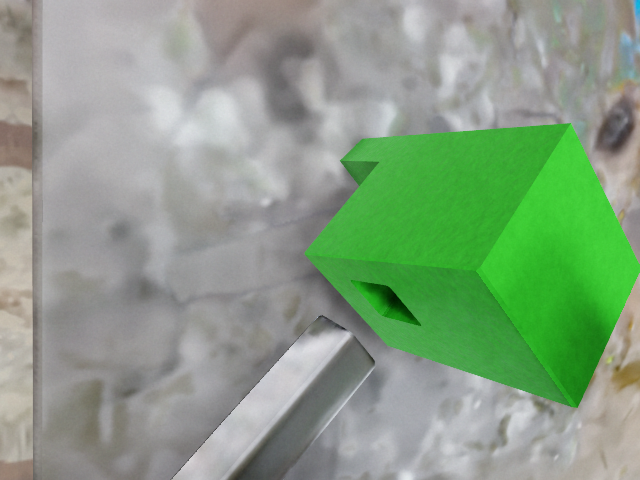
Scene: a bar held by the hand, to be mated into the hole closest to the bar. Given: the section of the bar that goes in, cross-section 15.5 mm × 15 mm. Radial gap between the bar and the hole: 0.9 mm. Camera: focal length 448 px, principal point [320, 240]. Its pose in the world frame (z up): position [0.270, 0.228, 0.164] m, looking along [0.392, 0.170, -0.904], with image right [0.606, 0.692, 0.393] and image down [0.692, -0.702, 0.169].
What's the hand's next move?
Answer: Swing the bar's tail end 5.3° to the right and 3.9° toward the viewer, pivoting on its leading end. Roll it 7.5° anticlockwise, as seen from its tail end. Move the bar 2 mm to the right and 2 mm toward the viewer. Then slide it straight in.
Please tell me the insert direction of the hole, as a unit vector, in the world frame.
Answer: [0.00, 0.98, -0.21]
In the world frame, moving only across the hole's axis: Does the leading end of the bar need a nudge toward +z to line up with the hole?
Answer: yes
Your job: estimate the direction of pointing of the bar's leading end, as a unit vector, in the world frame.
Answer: [0.03, 0.99, -0.10]
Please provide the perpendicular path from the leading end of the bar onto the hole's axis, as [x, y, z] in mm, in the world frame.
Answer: [1.0, 0.6, 2.6]
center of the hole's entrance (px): [384, 302]
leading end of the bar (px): [348, 337]
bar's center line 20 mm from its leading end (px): [298, 396]
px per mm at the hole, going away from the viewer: 1.2
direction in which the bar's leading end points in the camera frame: [0.67, -0.69, 0.27]
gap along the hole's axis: 14 mm
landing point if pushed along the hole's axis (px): [376, 298]
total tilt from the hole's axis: 6.6°
